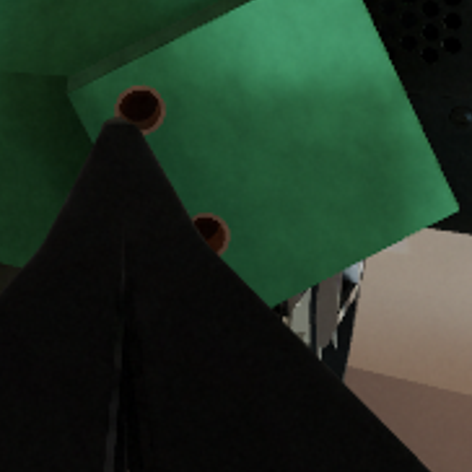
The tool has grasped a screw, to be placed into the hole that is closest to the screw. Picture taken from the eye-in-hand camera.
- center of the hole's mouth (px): (140, 110)
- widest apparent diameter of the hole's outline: 42 px
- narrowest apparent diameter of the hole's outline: 40 px
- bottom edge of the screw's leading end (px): (116, 141)
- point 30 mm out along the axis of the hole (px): (154, 171)

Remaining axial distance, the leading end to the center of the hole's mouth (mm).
Hard to tell when looking along the axis: roughly 0 to 5 mm. A look from the side would settle it.
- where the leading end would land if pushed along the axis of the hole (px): (115, 124)
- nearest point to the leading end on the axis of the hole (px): (141, 114)

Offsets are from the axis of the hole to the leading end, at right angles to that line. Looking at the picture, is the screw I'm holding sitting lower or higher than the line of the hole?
lower

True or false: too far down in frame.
True

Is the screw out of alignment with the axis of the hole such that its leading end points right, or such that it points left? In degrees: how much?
Can't tell exactly from this view: probably between 8° left and 74° right. A closer look or another angle would help.

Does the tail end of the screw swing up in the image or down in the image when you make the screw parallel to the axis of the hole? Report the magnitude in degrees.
Hard to tell from this view: somewhere between 72° up and 10° down. I'd look again from closer, or from another side.
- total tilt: 18°
